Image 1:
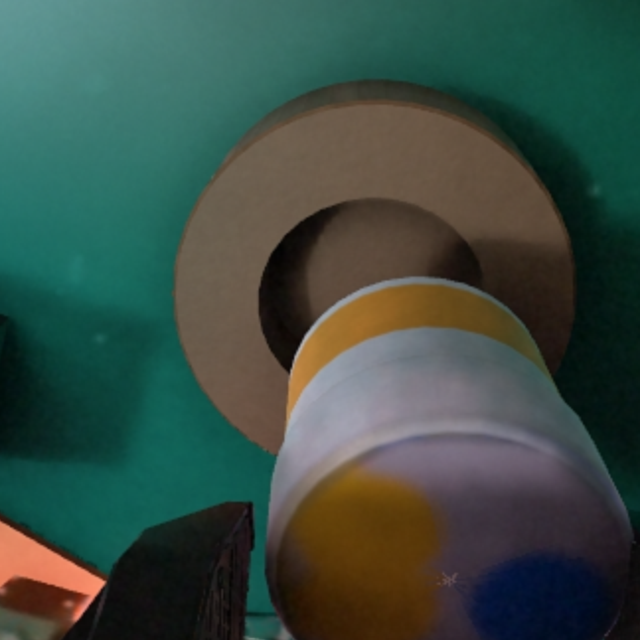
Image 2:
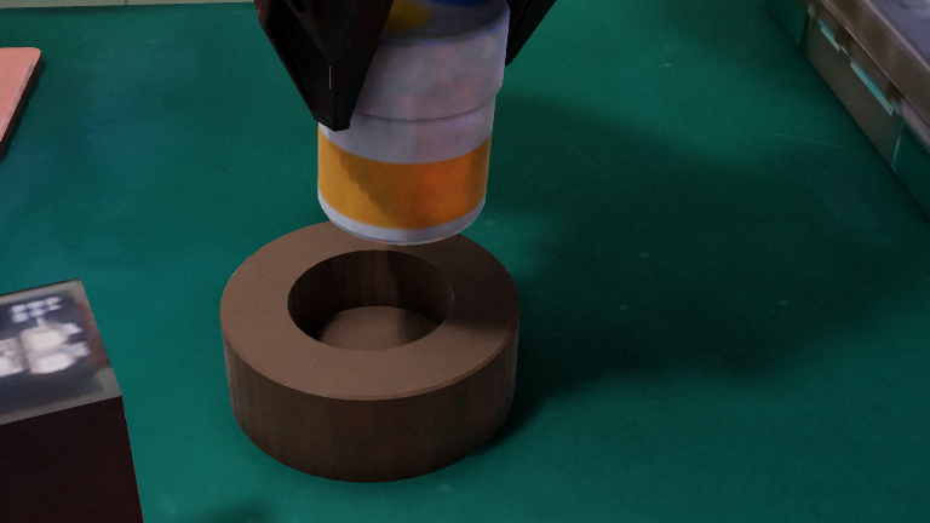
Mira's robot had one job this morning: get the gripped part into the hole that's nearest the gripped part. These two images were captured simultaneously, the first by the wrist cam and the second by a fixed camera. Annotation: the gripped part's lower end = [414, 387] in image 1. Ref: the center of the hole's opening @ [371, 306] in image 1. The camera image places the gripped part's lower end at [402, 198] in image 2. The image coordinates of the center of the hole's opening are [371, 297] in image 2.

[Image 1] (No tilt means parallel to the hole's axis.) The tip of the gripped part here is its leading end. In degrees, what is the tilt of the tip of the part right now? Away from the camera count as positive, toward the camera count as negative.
-2°
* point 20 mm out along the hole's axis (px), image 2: [369, 211]
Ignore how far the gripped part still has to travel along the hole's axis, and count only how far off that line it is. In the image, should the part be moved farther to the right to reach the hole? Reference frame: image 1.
No
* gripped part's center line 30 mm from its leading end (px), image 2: [408, 52]
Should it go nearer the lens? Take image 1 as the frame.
Yes
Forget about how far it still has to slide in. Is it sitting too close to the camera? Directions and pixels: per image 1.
No
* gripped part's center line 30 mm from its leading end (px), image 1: [431, 522]
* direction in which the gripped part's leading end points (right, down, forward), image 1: [0.06, -0.43, 0.90]
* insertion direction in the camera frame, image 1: [0.08, -0.40, 0.91]
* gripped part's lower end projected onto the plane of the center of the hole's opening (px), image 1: [409, 325]
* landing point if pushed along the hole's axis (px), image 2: [402, 292]
